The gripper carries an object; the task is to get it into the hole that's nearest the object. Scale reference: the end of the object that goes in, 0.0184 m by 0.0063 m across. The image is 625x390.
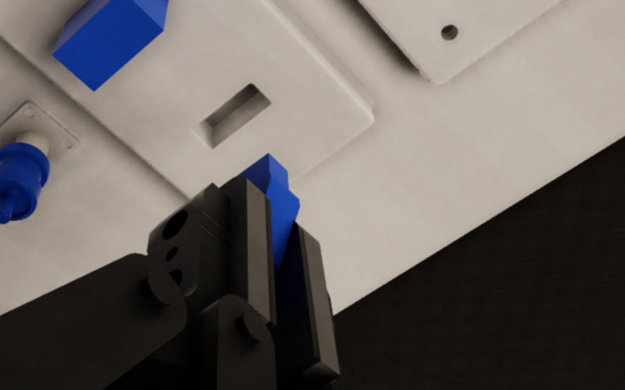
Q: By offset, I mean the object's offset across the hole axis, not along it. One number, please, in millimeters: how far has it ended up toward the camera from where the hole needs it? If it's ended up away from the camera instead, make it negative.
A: -2 mm
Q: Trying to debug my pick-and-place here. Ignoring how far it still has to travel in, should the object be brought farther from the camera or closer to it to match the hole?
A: Closer
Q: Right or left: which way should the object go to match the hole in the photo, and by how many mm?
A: Left, 3 mm
